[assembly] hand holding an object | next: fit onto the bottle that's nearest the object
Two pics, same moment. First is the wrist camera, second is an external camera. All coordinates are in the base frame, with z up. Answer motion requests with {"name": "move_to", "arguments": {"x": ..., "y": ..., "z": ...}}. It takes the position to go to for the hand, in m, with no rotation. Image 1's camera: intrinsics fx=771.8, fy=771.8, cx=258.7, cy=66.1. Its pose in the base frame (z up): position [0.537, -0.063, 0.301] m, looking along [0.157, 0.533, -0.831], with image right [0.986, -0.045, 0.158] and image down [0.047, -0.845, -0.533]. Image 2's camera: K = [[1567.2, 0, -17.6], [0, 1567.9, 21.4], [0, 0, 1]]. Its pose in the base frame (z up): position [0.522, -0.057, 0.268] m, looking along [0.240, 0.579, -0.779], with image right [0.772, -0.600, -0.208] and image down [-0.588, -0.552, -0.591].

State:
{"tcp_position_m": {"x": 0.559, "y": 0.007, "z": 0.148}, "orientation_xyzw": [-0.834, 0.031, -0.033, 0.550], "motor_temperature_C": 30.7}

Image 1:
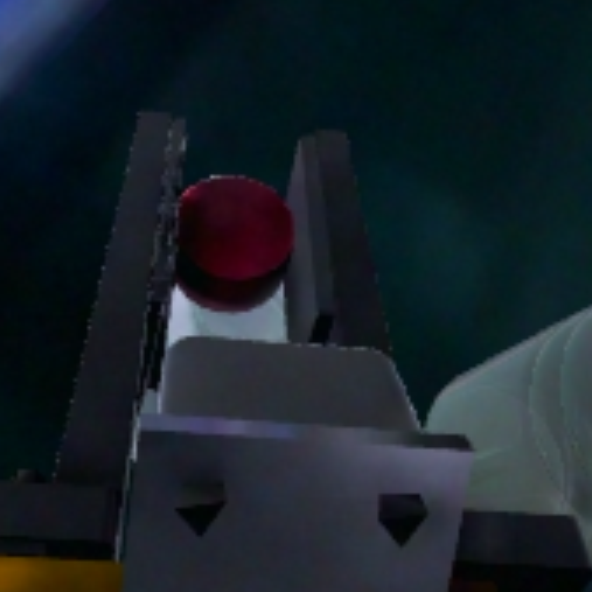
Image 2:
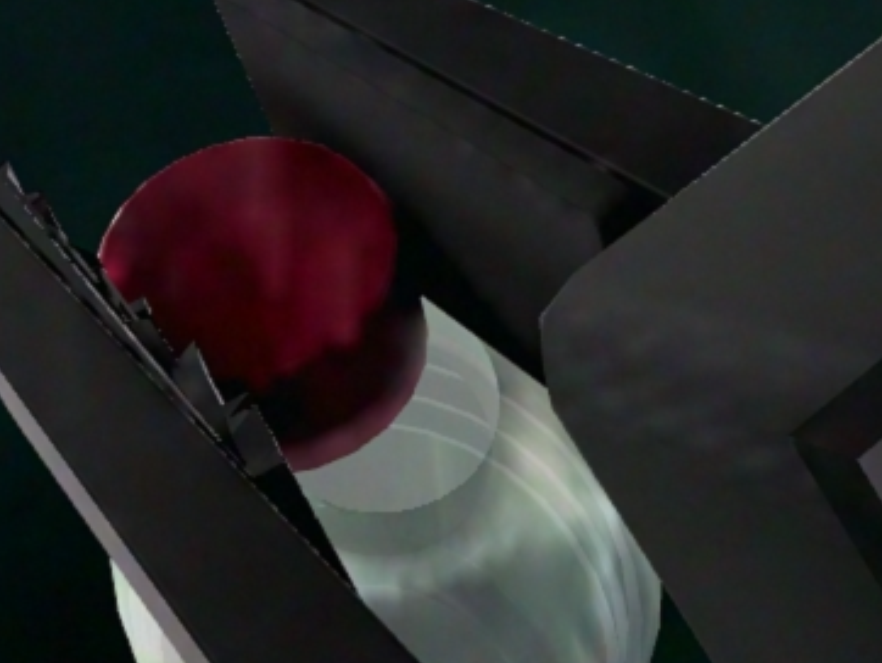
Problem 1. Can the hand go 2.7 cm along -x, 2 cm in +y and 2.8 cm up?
{"name": "move_to", "arguments": {"x": 0.532, "y": 0.027, "z": 0.176}}
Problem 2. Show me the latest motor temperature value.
30.7 C
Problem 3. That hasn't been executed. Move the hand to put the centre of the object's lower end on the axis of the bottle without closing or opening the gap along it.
{"name": "move_to", "arguments": {"x": 0.565, "y": 0.002, "z": 0.148}}
